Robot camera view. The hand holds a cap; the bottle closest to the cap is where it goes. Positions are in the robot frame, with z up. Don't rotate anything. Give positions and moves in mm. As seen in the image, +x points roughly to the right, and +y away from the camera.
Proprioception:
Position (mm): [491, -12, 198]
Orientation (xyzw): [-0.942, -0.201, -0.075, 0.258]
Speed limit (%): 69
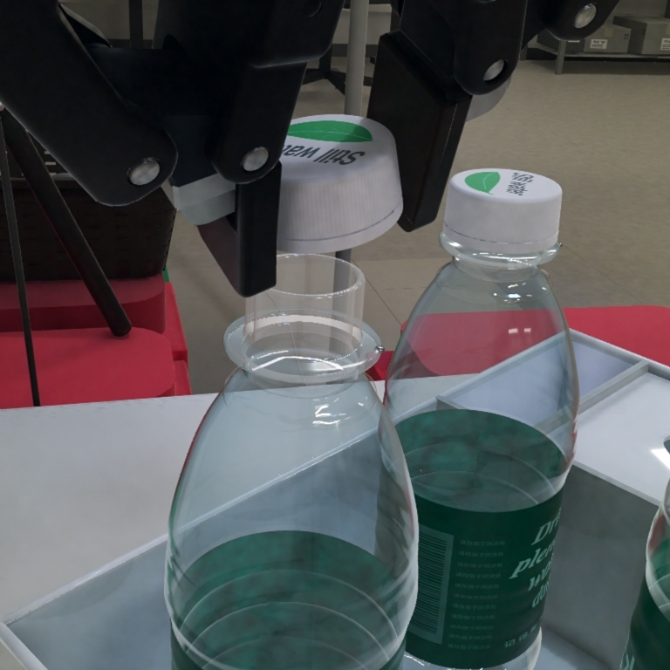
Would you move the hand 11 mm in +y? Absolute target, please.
[491, -1, 198]
